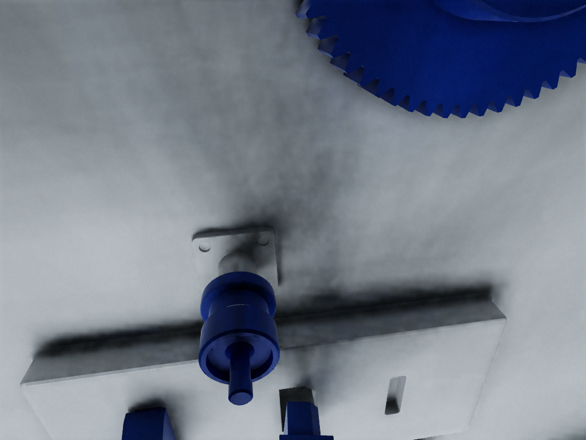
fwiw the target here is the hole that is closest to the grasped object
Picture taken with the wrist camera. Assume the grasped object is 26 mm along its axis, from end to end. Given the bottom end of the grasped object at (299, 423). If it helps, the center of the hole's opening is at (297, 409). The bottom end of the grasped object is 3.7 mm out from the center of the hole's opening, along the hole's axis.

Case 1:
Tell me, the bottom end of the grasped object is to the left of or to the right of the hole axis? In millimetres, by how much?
left, 0.1 mm

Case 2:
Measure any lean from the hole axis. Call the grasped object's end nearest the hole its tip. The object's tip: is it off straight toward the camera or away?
Away, by 5°.

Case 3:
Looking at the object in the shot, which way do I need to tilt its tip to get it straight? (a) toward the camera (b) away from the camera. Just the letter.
a

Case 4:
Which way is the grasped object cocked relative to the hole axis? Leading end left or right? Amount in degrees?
right, 6 degrees

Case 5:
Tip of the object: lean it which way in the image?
Left

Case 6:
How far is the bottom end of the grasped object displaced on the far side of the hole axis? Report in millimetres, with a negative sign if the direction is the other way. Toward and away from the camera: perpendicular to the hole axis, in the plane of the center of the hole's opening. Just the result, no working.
0.6

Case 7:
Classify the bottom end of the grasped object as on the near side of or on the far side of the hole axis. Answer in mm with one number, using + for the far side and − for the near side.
0.6
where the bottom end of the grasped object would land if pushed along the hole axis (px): (297, 410)
